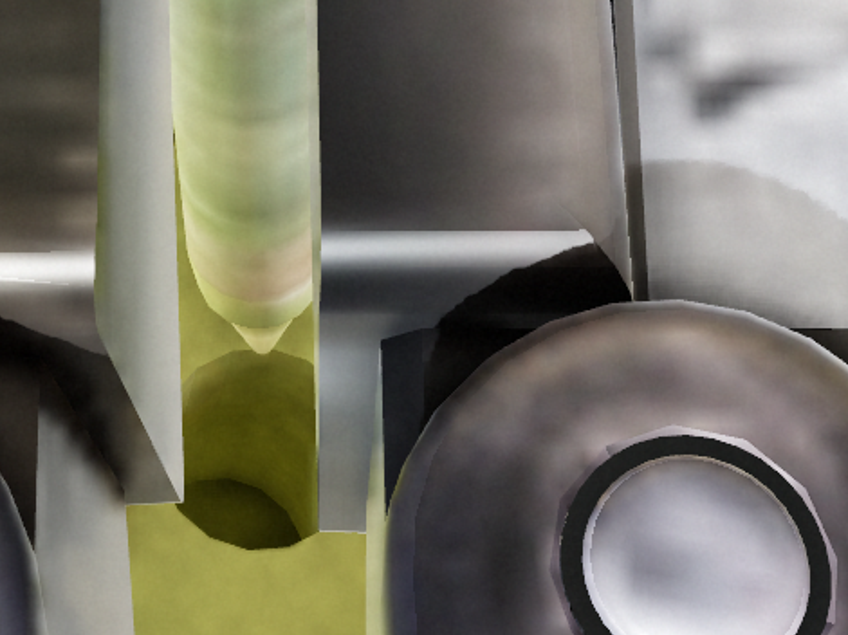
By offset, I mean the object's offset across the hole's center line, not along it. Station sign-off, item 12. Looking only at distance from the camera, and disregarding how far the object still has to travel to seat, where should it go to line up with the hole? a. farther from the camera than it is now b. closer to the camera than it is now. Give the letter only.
b
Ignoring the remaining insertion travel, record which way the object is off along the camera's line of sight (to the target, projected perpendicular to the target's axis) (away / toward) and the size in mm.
Away, 3.7 mm
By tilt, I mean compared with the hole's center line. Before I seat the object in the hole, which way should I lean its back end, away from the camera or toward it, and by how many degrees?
Away from the camera, by 3 degrees.
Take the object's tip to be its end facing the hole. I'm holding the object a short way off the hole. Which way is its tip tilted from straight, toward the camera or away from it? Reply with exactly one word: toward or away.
away
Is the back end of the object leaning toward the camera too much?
Yes
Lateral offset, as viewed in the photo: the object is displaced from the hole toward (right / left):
Left
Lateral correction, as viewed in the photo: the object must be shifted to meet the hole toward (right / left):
Right
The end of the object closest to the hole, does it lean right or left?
It leans right.
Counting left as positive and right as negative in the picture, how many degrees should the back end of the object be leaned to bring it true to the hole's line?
-6°
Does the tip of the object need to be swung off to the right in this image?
No.
